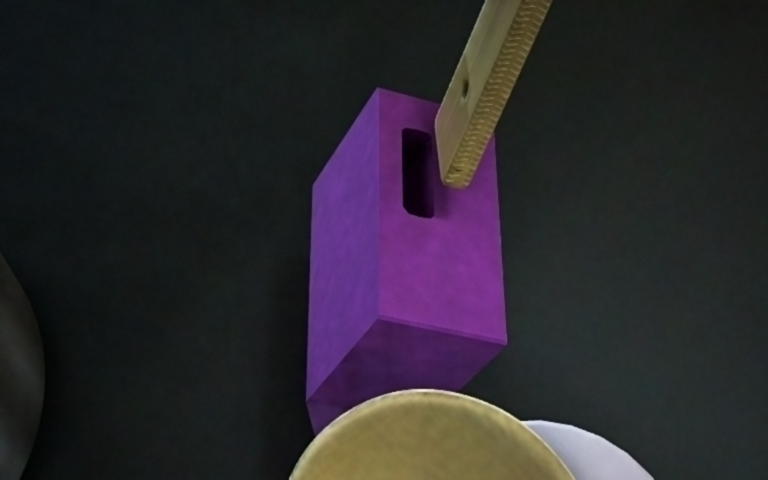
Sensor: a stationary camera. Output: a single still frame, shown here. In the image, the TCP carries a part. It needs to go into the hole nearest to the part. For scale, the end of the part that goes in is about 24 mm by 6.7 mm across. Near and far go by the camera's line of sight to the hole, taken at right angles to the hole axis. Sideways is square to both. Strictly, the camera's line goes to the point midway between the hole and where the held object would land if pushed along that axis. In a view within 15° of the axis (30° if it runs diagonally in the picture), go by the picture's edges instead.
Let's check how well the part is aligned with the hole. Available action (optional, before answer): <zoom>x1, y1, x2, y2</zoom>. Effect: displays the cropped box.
<zoom>350, 0, 680, 330</zoom>
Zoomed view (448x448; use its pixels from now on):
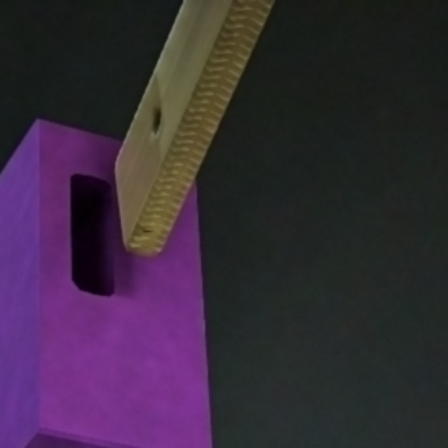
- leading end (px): (133, 214)
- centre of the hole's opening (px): (92, 233)
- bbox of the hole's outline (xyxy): [70, 170, 114, 299]
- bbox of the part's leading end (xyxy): [112, 170, 154, 261]
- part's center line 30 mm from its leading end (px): (196, 81)
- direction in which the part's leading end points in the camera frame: [-0.30, 0.67, 0.68]
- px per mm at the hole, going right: 5.7
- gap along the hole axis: 8.5 mm
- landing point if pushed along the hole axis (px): (112, 241)
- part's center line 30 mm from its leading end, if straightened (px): (214, 111)

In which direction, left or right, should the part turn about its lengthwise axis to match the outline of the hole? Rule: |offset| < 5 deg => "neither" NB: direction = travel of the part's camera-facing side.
neither

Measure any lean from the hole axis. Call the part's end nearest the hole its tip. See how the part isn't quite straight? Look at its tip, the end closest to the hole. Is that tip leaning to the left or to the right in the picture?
Right

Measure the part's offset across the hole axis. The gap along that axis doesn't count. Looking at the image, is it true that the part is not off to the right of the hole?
No

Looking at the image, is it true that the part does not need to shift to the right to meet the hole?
Yes

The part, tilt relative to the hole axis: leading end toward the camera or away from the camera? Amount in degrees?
toward, 7 deg

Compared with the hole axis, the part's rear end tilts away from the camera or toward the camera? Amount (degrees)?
away, 7 deg
